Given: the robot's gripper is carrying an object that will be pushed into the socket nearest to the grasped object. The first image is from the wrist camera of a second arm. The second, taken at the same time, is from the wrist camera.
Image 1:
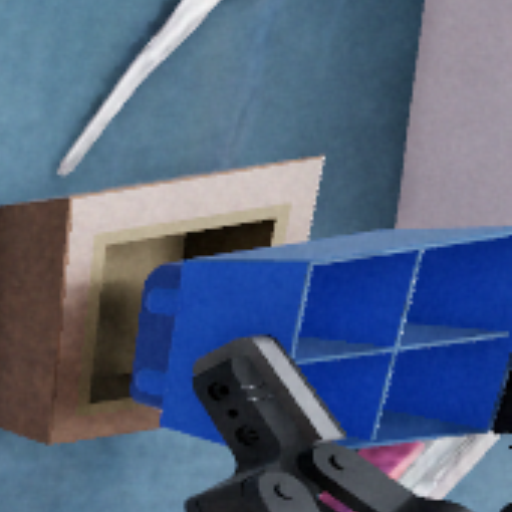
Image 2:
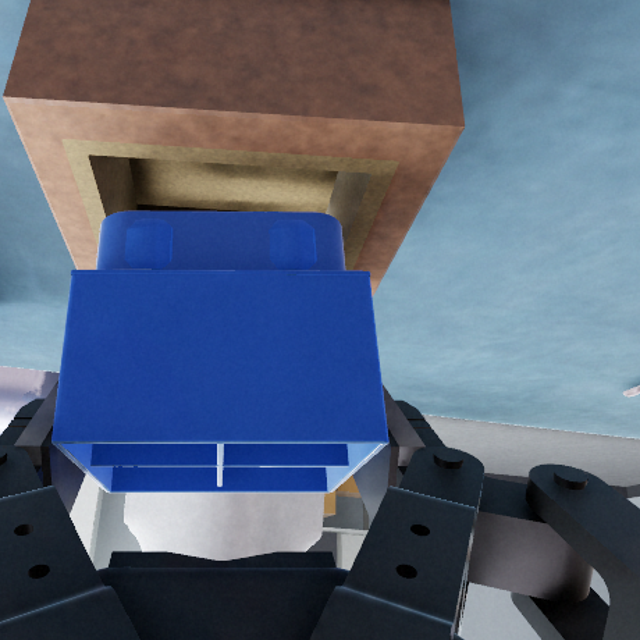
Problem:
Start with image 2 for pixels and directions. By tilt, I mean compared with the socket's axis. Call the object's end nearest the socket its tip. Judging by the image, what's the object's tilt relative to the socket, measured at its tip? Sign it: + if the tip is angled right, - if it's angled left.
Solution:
-4°
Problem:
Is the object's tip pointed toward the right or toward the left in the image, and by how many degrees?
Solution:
Toward the left, 4°
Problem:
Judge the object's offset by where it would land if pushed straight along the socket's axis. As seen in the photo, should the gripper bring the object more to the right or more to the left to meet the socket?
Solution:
It should bring it more to the right.
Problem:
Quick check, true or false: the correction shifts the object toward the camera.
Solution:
False
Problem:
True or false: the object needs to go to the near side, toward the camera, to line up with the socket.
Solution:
False
